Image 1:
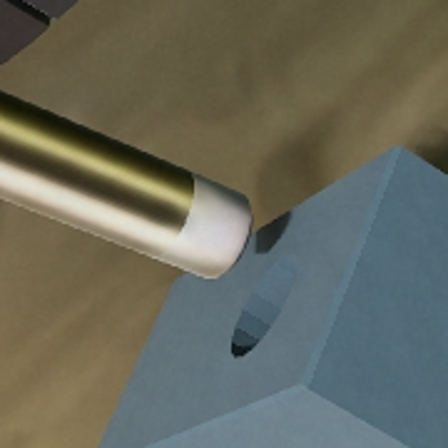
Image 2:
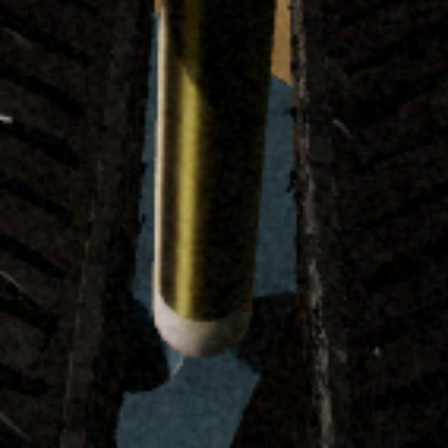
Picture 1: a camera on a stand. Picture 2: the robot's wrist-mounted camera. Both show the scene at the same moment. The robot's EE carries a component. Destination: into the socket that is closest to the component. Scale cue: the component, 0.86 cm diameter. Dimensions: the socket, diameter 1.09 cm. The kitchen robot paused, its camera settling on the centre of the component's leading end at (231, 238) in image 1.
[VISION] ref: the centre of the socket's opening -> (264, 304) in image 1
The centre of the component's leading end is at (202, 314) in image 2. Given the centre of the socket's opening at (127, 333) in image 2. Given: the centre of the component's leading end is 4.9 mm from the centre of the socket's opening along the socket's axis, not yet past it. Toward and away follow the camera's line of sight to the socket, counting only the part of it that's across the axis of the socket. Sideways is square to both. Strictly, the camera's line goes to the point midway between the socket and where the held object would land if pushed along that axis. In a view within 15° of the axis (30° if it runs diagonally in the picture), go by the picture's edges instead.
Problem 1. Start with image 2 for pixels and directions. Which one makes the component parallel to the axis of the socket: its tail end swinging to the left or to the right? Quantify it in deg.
12 deg right

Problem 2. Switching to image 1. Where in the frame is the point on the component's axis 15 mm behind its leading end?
(92, 181)

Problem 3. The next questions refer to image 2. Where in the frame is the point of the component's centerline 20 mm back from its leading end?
(208, 191)

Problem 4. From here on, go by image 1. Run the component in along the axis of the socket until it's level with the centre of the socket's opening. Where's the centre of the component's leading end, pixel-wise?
(274, 263)

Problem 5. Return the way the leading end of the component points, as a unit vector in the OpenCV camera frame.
[0.78, 0.39, 0.49]

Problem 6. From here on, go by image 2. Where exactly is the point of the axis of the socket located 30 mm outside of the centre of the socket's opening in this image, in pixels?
(222, 141)

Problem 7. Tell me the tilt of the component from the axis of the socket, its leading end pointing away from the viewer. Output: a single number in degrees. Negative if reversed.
8

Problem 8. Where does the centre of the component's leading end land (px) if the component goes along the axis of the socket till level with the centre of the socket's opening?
(187, 343)
